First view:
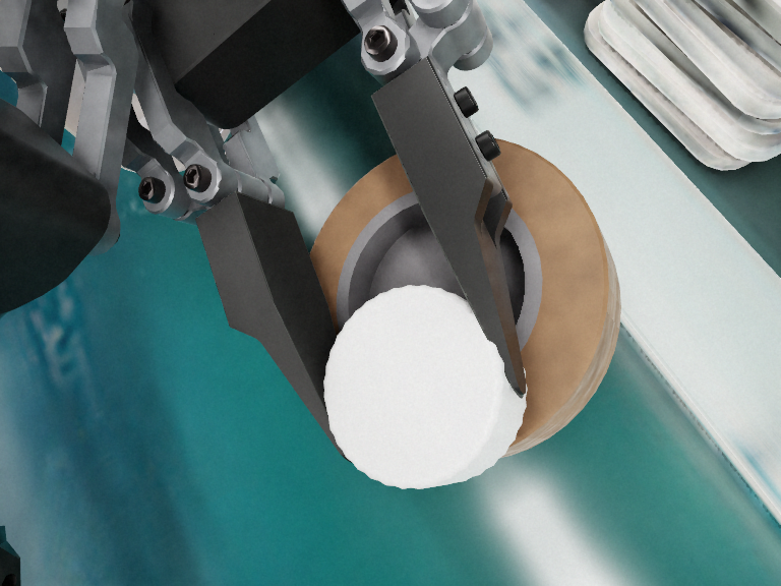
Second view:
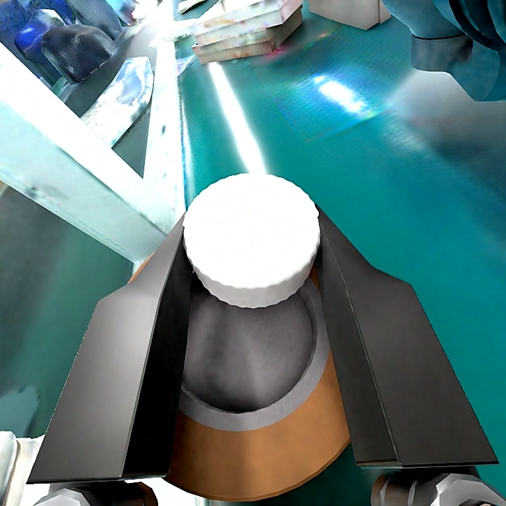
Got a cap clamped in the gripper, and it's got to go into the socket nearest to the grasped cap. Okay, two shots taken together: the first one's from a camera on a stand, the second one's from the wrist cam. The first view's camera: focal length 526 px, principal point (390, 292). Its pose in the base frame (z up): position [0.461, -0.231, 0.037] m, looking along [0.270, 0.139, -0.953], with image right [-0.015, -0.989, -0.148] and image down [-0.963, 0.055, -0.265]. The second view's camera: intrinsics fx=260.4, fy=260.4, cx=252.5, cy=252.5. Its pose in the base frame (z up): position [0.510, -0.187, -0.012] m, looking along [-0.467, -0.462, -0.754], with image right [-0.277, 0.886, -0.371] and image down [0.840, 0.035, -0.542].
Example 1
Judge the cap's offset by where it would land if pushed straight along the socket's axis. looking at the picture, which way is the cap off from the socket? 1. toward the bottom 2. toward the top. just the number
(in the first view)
1
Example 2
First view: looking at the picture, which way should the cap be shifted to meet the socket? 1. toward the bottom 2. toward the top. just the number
2
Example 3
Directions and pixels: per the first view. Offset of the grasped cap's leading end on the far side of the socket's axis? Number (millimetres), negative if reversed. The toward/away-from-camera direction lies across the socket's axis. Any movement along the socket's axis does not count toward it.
-11
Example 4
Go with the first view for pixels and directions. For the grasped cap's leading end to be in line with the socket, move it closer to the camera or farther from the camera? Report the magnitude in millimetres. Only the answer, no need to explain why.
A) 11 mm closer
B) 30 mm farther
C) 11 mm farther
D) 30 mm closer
C
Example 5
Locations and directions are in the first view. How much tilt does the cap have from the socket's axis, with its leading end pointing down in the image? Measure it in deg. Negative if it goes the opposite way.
0
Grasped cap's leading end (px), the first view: (437, 388)
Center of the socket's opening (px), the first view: (428, 289)
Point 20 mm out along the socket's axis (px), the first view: (383, 264)
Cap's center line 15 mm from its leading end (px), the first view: (403, 381)
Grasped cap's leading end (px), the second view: (253, 250)
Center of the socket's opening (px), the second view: (239, 323)
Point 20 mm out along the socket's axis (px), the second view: (231, 297)
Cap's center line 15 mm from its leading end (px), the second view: (251, 221)
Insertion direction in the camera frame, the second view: [0.03, 0.50, 0.87]
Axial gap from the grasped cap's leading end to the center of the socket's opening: 2 mm
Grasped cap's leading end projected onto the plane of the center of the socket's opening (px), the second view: (253, 254)
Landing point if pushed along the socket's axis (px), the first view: (442, 389)
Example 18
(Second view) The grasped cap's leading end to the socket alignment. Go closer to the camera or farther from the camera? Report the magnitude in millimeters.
Closer, 21 mm
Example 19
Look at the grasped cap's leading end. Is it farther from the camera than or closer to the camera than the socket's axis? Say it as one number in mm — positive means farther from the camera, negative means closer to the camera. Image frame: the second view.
21
